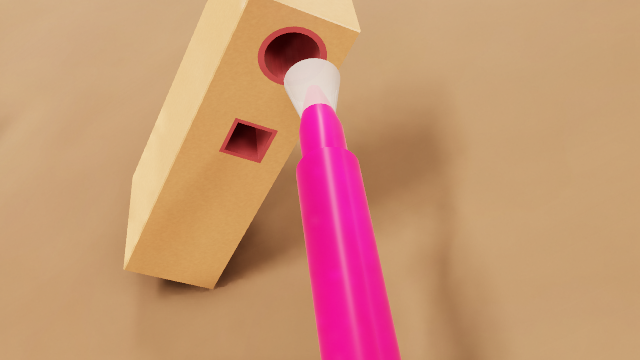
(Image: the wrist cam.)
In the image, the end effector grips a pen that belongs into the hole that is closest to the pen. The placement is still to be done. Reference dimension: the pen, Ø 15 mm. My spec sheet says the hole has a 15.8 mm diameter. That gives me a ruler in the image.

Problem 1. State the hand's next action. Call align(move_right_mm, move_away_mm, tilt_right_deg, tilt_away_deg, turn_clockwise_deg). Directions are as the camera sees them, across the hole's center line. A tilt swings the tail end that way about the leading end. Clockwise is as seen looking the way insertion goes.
align(-4.2, 1.9, 0, -4, 0)
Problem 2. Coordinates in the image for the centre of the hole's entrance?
(292, 57)
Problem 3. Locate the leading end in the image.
(311, 76)
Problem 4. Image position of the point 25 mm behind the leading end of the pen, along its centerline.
(322, 140)
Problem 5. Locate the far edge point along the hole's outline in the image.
(296, 80)
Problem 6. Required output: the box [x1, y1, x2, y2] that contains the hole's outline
[264, 32, 320, 80]
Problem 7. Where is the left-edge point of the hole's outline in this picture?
(264, 61)
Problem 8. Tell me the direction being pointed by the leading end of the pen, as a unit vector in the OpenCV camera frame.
[-0.12, -0.72, 0.69]
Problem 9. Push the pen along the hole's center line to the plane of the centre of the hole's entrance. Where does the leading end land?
(306, 48)
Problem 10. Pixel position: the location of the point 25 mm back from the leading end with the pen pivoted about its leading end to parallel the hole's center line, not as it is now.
(322, 135)
